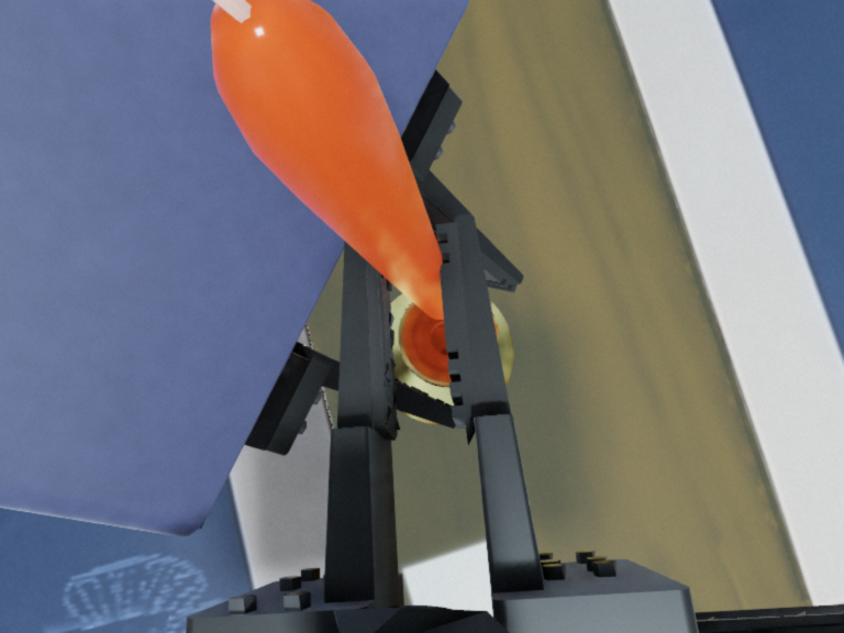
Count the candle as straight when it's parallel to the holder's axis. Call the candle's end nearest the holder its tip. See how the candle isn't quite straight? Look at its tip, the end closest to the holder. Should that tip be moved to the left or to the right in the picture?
Left

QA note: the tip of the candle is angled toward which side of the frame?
Right

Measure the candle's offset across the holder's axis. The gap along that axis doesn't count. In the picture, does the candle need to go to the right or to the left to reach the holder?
It needs to go to the right.

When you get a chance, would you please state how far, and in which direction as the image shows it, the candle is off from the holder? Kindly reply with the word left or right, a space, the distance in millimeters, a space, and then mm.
left 3 mm

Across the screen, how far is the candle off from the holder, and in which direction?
3 mm to the left

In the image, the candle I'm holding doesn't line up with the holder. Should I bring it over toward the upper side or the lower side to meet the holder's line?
lower

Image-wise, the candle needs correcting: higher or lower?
Lower

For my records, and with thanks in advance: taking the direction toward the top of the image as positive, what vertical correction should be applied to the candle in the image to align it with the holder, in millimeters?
-11 mm

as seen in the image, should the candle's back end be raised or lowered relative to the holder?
it should be raised.

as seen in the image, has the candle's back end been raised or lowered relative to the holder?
it's been lowered.
